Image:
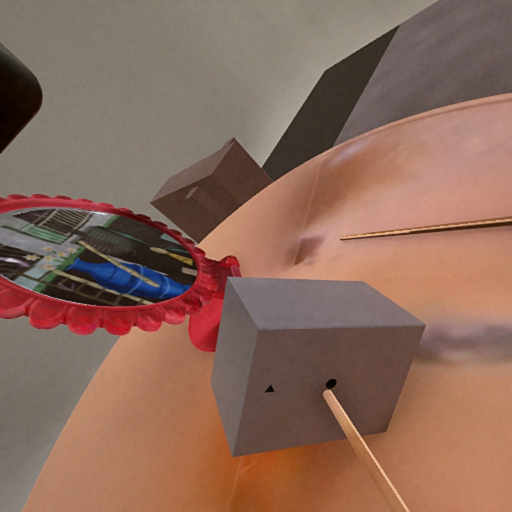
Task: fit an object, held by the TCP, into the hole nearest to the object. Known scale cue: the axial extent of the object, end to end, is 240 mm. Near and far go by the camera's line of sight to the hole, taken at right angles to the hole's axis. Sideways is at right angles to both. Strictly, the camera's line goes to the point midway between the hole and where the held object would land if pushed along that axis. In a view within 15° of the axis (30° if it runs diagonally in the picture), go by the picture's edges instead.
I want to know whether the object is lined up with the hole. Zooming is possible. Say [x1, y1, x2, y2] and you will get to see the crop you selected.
[290, 370, 390, 470]
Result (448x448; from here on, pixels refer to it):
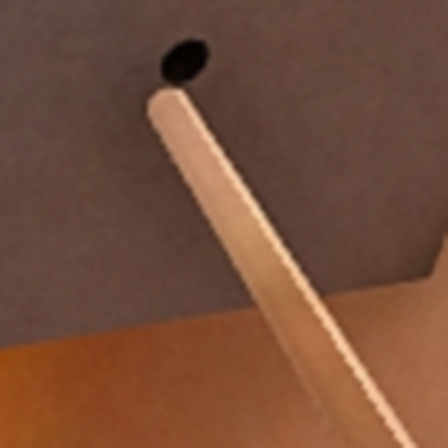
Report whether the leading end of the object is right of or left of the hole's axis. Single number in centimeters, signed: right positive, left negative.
-0.4
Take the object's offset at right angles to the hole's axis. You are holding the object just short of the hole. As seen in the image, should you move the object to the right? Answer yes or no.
Yes
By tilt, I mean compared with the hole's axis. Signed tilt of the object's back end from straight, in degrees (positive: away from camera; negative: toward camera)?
-12.0°
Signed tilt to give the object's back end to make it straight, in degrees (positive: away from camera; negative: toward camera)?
+12.0°
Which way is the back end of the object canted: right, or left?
It's canted left.
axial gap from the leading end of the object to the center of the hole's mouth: 0.2 cm
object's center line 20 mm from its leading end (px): [263, 262]
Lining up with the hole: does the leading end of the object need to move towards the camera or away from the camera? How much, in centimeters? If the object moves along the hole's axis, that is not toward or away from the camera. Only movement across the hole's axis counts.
0.1 cm towards
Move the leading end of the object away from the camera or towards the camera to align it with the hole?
towards
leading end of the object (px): [167, 107]
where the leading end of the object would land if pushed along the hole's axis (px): [159, 95]
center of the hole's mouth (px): [184, 61]
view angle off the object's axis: 40.5 deg
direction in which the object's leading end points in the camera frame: [-0.17, -0.21, 0.96]
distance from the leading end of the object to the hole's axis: 0.4 cm
